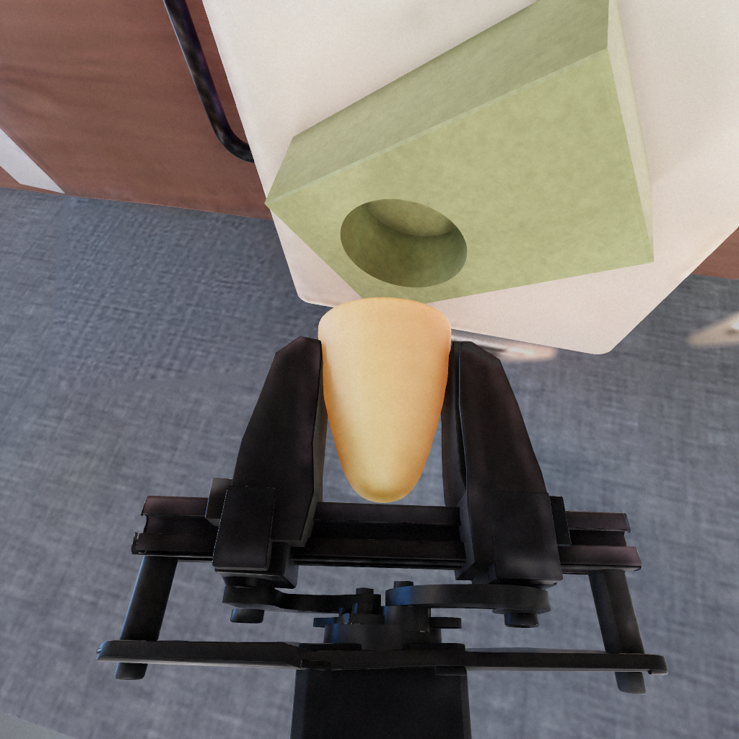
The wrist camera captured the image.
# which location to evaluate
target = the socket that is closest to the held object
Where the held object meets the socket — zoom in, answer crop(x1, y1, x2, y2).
crop(190, 110, 620, 540)
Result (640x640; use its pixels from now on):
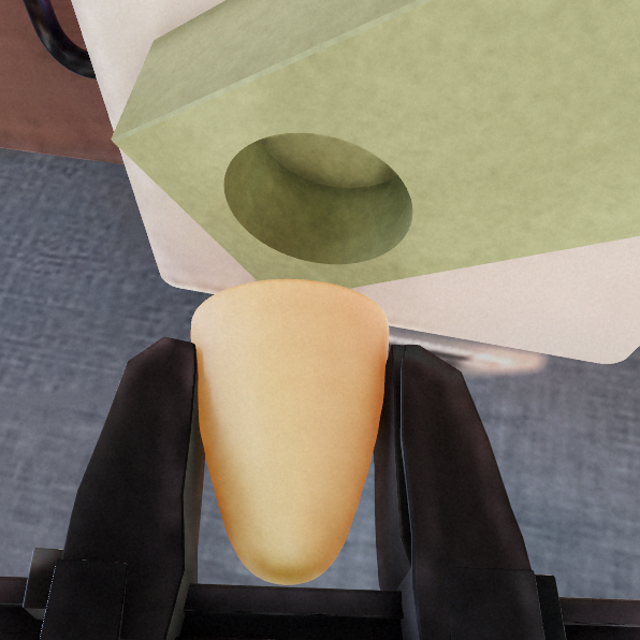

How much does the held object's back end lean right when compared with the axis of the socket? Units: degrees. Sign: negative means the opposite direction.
12

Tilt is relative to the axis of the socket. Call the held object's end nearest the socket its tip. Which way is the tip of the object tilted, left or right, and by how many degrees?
Left, 12 degrees

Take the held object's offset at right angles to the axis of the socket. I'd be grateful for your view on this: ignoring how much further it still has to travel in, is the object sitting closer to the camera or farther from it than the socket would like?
farther

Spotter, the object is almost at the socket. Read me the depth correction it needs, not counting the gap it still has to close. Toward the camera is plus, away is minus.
+4.1 mm

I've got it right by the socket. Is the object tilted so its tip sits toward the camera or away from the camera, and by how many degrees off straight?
Tip toward the camera, 2°

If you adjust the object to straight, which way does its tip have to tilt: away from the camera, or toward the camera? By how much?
Away from the camera, 2 degrees
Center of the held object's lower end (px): (289, 325)
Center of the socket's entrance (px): (315, 206)
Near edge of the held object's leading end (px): (303, 275)
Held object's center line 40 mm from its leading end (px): (286, 556)
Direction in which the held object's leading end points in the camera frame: [0.02, -0.93, 0.36]
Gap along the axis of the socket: 23.5 mm
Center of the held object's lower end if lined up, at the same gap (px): (288, 313)
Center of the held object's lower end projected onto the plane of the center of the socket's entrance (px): (315, 221)
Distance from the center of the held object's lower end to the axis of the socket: 4.2 mm
